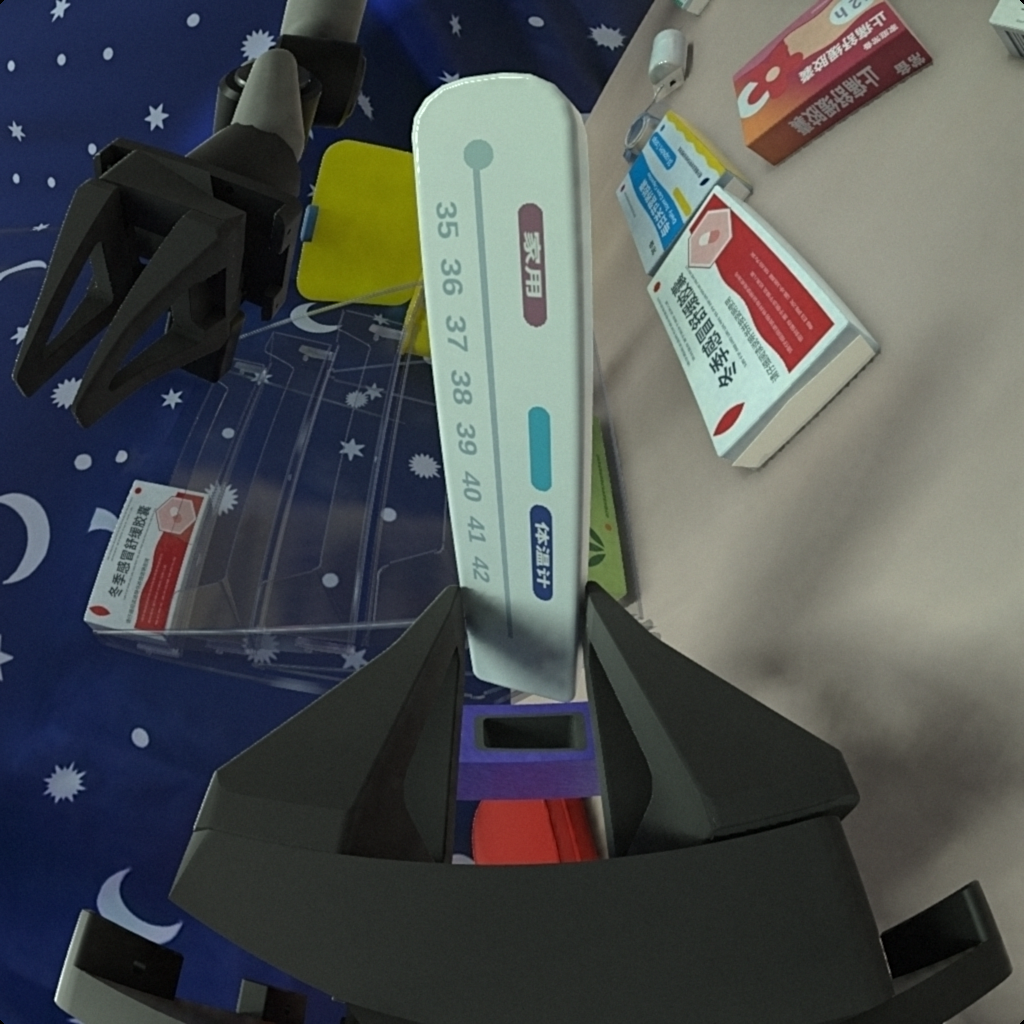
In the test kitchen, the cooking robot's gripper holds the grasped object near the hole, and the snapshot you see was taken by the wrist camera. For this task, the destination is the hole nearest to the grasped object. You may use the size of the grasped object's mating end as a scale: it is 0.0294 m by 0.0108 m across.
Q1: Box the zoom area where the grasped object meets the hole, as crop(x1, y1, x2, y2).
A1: crop(150, 280, 710, 840)
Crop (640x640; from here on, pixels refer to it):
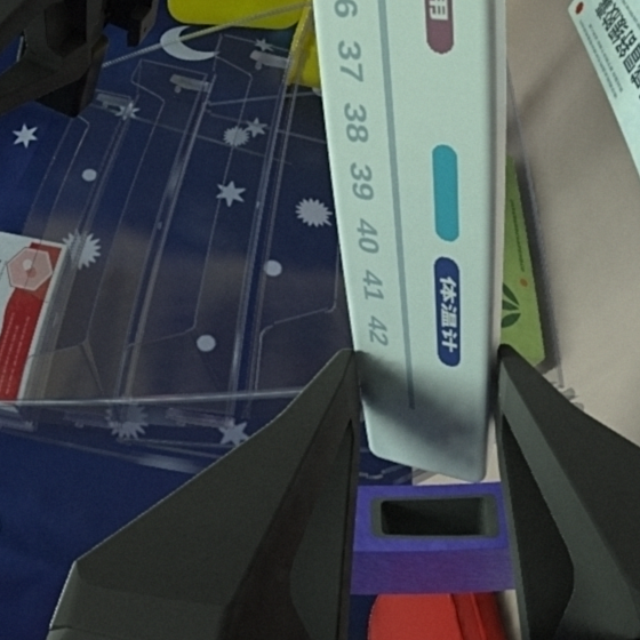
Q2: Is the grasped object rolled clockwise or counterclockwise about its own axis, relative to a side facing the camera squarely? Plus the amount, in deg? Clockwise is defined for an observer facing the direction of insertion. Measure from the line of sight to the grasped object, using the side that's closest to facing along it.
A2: clockwise, 20°
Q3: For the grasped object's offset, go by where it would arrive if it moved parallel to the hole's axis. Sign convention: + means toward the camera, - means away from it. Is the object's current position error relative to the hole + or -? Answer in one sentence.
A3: The error is -.
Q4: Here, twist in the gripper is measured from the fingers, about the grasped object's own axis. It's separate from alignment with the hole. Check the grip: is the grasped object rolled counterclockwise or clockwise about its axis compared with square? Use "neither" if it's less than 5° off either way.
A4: clockwise
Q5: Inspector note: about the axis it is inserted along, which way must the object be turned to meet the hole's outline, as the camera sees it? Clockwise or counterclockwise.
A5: counterclockwise
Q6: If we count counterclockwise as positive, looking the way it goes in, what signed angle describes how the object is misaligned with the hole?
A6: -19°
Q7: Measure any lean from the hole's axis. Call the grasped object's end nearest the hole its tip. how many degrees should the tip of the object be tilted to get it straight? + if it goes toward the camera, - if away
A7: -15°
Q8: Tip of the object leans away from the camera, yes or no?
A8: No
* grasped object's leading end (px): (431, 459)
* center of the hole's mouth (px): (434, 518)
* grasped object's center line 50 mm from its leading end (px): (423, 283)
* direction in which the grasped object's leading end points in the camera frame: [0.05, 0.87, 0.50]
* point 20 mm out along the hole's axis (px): (432, 491)
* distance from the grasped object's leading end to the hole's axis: 5 mm
